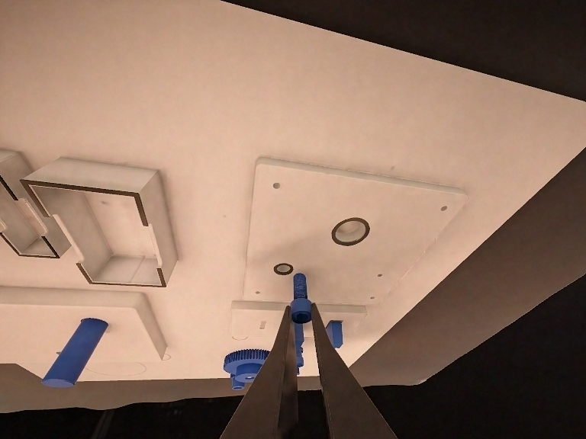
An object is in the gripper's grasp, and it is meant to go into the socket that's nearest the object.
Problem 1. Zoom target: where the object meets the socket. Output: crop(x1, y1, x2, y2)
crop(250, 220, 350, 320)
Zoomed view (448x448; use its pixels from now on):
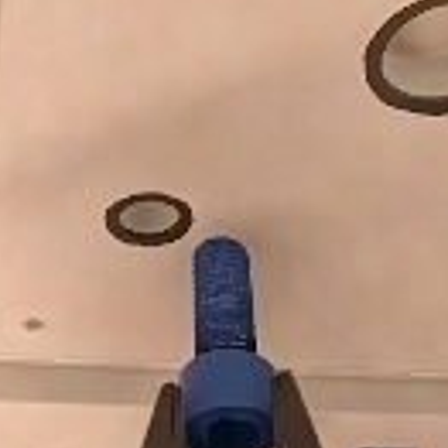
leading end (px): (220, 256)
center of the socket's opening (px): (149, 220)
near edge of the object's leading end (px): (220, 236)
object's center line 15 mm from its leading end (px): (226, 343)
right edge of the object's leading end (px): (249, 254)
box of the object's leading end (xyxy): [192, 236, 249, 275]
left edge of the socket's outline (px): (118, 222)
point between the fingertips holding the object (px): (237, 414)
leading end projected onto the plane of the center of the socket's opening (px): (219, 239)
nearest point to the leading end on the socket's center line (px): (149, 237)
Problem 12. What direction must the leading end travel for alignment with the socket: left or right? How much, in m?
0.0100 m left
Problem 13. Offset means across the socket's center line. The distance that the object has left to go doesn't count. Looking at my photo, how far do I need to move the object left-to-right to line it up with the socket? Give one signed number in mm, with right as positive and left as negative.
-10.0 mm
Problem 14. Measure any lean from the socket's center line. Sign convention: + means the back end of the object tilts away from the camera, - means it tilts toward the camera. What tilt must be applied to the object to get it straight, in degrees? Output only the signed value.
+6.4
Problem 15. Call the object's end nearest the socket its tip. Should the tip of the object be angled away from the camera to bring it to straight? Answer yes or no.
no
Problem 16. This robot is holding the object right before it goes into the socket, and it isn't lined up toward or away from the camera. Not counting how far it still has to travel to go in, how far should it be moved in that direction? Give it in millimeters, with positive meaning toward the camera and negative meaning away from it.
+5.9 mm
